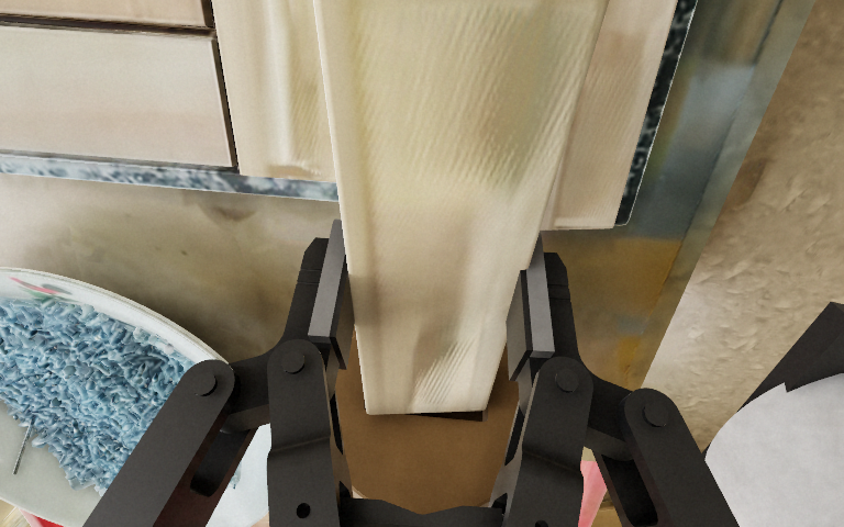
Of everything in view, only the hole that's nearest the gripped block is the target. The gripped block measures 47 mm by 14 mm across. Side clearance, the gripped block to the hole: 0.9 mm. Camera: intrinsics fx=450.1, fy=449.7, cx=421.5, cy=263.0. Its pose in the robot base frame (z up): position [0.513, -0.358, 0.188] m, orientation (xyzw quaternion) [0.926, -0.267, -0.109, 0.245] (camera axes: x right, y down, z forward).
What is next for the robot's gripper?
Turn the gripped block 8 degrees clockwise, as seen from its rear end. Then push it straight in.
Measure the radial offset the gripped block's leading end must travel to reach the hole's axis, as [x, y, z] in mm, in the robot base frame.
[0.3, -0.3, 0.3]
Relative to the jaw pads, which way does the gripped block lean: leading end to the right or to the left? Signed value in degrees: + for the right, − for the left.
0
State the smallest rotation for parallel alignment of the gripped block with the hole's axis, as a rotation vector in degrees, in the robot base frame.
[0, 0, 0]
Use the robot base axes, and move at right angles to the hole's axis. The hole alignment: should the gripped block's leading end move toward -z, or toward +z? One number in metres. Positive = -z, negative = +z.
-0.0003
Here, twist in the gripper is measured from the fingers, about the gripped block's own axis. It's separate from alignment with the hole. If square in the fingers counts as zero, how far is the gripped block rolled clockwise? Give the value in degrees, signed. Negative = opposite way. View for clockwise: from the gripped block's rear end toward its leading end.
-6
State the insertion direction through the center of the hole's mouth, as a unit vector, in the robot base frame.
[-0.57, -0.77, -0.27]
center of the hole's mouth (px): (426, 397)
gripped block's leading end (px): (425, 396)
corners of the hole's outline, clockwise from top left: (369, 374), (487, 385), (488, 422), (362, 410)
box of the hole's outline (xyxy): [362, 374, 488, 422]
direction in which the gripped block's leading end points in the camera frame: [-0.03, 0.69, 0.73]
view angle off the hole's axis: 27 degrees
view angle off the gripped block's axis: 27 degrees
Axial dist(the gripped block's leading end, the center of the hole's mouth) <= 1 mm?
yes
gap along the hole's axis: 0.0002 m
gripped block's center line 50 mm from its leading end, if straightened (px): (432, 322)
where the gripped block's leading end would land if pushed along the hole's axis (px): (425, 396)
